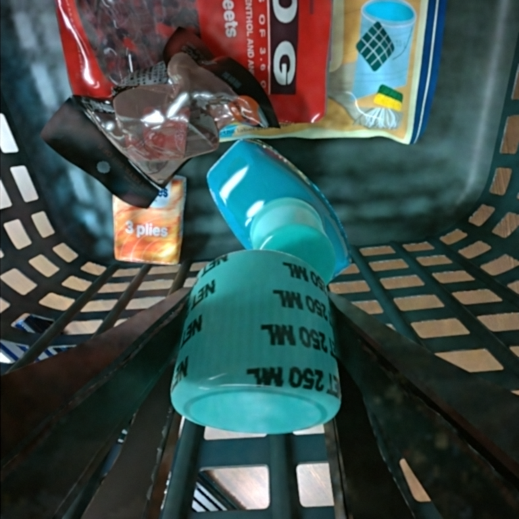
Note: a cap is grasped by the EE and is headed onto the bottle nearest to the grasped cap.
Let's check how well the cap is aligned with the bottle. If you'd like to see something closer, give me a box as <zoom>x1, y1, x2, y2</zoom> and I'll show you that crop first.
<zoom>120, 170, 400, 450</zoom>
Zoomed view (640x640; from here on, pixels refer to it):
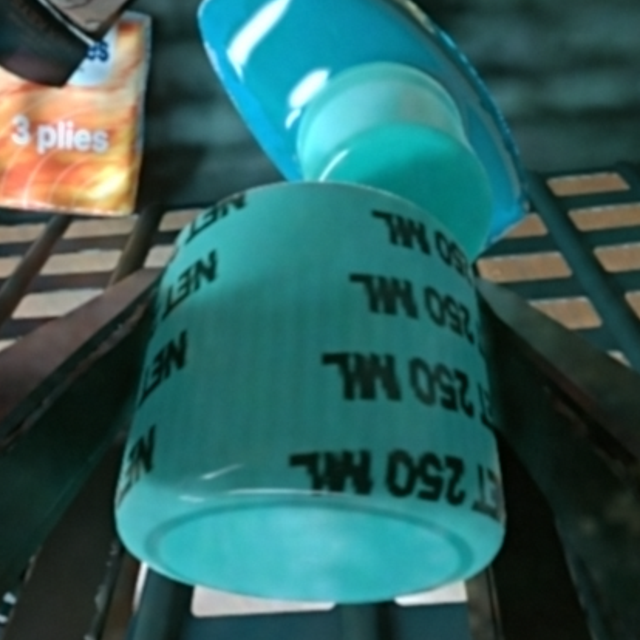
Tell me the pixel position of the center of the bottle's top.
(398, 219)
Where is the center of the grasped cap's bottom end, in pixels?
(318, 281)
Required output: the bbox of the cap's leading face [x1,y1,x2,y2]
[169, 172, 469, 359]
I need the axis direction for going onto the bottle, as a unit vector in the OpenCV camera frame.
[0.01, -0.40, 0.91]
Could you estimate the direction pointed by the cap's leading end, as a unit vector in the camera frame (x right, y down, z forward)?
[0.03, -0.71, 0.70]
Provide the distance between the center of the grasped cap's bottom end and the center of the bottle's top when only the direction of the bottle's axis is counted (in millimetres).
10.8 mm
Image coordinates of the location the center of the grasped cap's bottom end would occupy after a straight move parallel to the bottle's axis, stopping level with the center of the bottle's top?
(319, 237)
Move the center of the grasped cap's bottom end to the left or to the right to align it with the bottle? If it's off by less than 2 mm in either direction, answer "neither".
Right
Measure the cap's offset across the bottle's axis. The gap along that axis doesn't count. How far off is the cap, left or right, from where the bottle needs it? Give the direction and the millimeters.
10.3 mm left
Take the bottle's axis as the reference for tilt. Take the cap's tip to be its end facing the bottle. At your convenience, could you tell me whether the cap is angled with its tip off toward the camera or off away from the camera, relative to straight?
Toward
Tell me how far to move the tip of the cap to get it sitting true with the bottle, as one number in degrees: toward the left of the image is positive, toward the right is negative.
4°
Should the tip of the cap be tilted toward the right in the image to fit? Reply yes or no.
no
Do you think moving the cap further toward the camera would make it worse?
No
